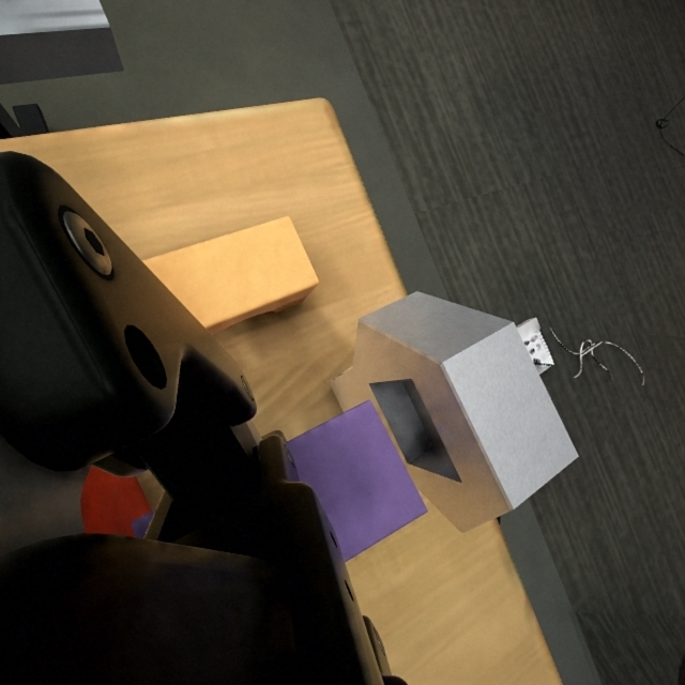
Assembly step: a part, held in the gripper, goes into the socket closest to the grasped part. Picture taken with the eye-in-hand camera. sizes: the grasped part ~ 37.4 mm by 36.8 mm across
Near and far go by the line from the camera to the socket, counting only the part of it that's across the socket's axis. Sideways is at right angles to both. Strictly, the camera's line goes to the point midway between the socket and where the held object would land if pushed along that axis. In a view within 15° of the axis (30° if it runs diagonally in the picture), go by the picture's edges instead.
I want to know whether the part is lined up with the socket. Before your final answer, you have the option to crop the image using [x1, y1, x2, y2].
[240, 270, 530, 560]
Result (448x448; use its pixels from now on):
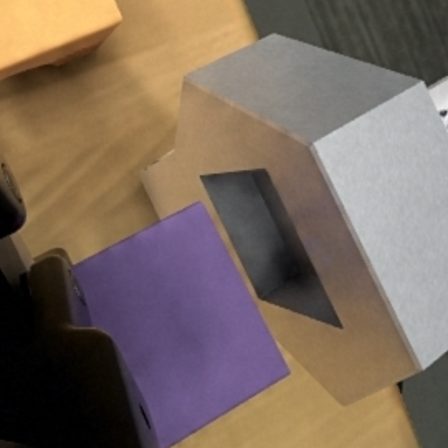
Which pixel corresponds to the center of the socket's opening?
[261, 242]
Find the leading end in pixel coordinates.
[224, 281]
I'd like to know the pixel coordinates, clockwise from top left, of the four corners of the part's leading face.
[176, 214], [201, 199], [292, 374], [243, 346]
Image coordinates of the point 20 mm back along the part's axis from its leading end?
[146, 324]
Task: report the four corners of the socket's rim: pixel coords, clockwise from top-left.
[198, 175], [265, 168], [344, 330], [258, 299]
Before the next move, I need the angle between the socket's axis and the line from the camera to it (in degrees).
68°
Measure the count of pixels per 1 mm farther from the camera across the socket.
1.6
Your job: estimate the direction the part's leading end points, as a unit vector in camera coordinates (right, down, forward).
[0.89, -0.42, 0.21]
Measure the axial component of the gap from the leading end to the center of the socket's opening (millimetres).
14.0 mm
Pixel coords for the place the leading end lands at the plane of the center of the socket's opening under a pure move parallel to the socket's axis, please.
[272, 250]
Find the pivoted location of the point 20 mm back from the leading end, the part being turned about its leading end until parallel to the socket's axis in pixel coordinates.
[149, 328]
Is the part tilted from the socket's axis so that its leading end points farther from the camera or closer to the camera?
closer
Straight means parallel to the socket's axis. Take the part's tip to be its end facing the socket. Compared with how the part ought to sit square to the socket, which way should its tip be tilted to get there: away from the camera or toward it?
Away from the camera
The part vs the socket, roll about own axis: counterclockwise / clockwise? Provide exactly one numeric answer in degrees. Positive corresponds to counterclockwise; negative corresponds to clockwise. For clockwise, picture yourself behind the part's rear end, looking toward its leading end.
11
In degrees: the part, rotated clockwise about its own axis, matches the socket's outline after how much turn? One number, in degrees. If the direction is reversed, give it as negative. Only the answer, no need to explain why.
11
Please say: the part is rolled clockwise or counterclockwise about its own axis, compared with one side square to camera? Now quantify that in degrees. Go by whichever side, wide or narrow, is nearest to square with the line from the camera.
clockwise, 7°
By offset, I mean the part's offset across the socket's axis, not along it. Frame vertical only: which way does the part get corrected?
Toward the top
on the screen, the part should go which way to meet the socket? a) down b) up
b
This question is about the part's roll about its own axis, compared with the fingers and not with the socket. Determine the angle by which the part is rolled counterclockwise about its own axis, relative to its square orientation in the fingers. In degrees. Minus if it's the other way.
14
